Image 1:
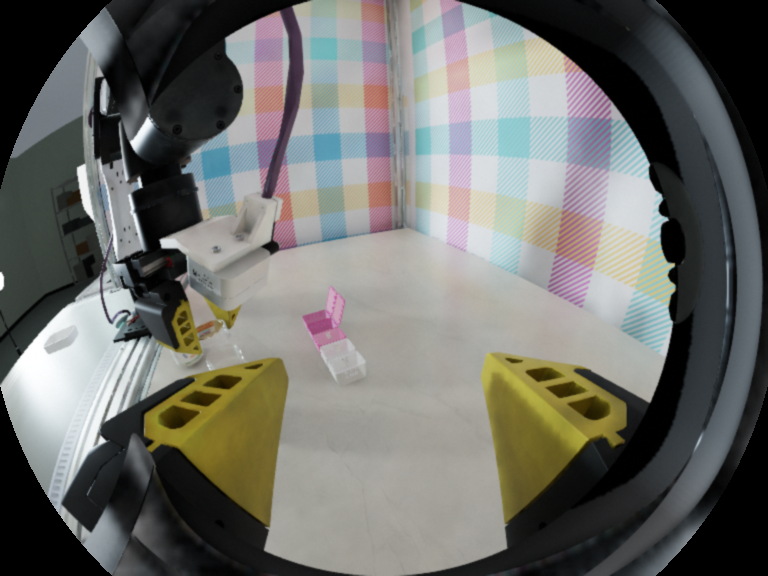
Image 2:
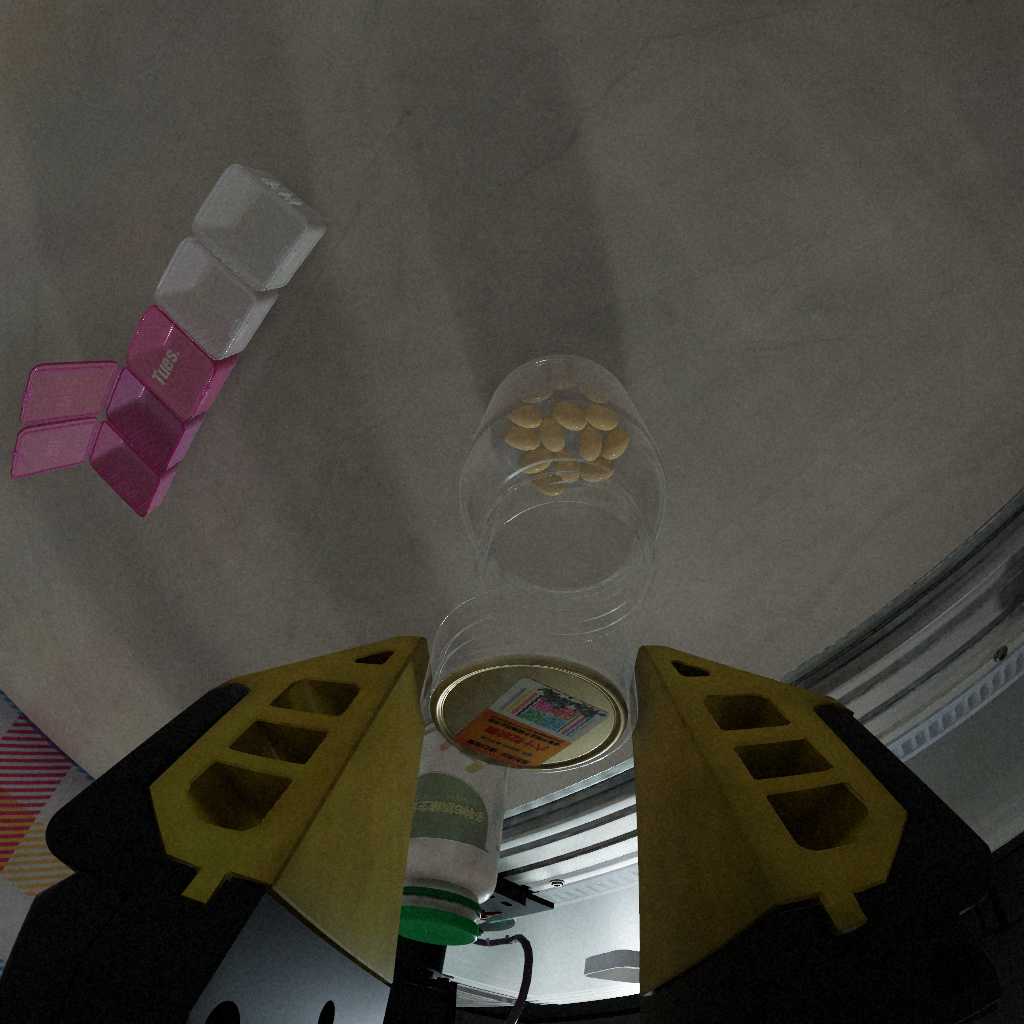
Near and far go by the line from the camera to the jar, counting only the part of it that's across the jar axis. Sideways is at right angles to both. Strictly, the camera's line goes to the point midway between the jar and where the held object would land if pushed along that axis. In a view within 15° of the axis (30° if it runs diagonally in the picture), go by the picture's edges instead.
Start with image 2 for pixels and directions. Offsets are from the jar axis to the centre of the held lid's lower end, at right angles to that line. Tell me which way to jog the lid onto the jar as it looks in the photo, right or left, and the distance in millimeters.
Right, 5.6 millimeters
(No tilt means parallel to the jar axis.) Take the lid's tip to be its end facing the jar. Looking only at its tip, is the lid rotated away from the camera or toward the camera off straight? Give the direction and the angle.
Toward the camera, 5°
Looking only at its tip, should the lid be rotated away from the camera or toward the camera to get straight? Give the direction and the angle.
Away from the camera, 5°
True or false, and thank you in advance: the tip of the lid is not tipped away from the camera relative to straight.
True
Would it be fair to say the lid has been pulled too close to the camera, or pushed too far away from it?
pushed
